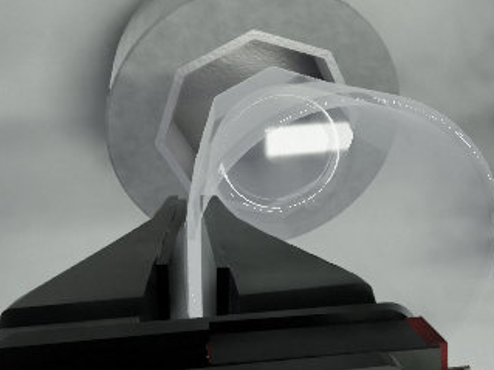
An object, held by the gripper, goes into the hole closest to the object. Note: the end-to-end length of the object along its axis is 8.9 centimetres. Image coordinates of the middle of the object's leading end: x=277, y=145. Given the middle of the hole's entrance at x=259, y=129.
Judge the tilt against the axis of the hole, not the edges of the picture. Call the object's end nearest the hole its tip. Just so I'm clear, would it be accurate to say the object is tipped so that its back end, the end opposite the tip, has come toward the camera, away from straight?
Yes
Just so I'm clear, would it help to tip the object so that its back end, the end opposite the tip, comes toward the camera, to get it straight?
No
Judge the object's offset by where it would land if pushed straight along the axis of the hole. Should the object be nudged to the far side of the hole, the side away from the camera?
No
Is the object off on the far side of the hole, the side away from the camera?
Yes
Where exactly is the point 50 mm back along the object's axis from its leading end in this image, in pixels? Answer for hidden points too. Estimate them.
x=309, y=195
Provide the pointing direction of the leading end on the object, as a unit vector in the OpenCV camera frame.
[-0.18, -0.23, 0.96]
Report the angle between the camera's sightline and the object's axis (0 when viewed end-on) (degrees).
22°
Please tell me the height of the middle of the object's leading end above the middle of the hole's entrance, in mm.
6.5 mm
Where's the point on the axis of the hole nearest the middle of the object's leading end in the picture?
x=262, y=136
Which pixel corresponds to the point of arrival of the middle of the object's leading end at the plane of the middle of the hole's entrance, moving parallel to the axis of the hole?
x=274, y=137
